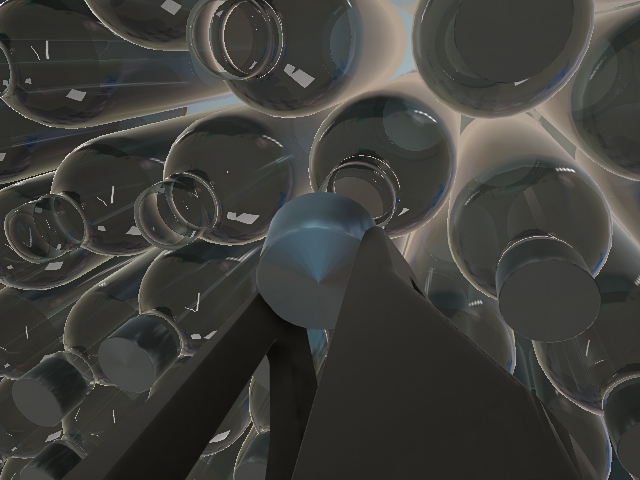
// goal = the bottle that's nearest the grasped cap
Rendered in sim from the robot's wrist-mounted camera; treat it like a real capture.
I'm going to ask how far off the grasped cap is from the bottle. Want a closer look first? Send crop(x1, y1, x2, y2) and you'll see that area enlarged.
crop(200, 100, 440, 340)
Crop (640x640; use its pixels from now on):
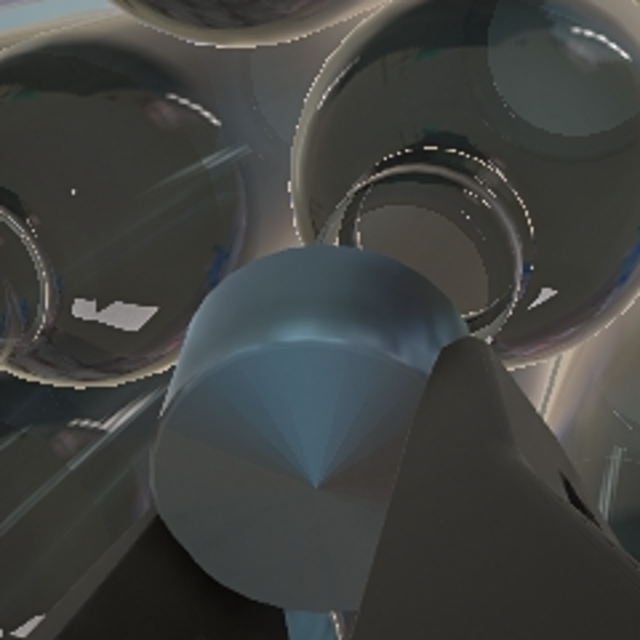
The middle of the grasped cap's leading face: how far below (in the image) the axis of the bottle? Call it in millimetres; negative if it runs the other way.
-2
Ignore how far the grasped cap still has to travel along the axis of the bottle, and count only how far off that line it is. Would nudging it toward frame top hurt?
Yes
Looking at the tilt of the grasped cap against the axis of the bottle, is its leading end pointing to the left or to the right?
Left
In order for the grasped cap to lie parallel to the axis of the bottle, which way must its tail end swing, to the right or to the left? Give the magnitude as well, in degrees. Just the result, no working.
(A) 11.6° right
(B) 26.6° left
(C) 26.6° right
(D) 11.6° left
D
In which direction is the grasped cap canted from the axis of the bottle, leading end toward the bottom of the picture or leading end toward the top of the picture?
Up
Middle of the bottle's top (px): (404, 287)
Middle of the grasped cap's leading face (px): (329, 380)
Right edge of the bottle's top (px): (508, 296)
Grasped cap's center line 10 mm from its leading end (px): (321, 440)
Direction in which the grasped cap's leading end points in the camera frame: [0.07, -0.51, 0.85]
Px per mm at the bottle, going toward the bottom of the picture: 8.0
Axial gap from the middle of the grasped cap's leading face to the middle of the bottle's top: 36 mm
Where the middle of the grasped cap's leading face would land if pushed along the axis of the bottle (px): (410, 269)
